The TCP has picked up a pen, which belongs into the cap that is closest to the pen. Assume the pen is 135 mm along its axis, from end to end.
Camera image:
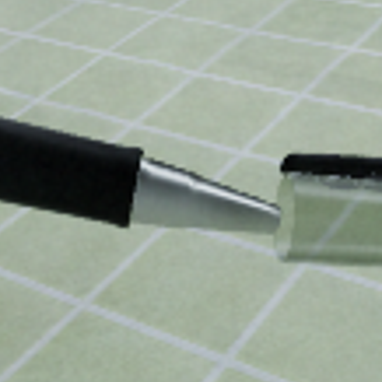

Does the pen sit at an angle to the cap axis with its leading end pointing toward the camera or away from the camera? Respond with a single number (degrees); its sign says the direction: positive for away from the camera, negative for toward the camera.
-3
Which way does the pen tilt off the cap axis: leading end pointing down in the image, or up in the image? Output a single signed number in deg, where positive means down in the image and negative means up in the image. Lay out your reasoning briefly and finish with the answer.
Leading end at (278, 220)
20 mm back along its center line: (90, 179)
If it were straight, that would be at (86, 207)
The difference has a component of 28.4 px up in the image
At about 9.91 px/mm, that's 28.4 / 9.91 = 2.9 mm
Its tail end leans asin(2.9 / 20) = 8° that way, so its leading end points down in the image
Answer: 8
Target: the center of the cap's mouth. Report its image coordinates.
(283, 218)
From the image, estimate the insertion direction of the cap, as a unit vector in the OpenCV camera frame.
[0.96, 0.03, 0.28]
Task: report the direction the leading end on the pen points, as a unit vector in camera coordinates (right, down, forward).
[0.95, 0.18, 0.24]
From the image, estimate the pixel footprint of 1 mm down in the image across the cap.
9.3
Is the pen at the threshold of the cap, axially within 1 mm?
yes
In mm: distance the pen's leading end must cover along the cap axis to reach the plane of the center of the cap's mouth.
0.5 mm
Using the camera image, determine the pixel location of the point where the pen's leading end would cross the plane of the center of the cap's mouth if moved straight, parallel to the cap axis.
(282, 221)
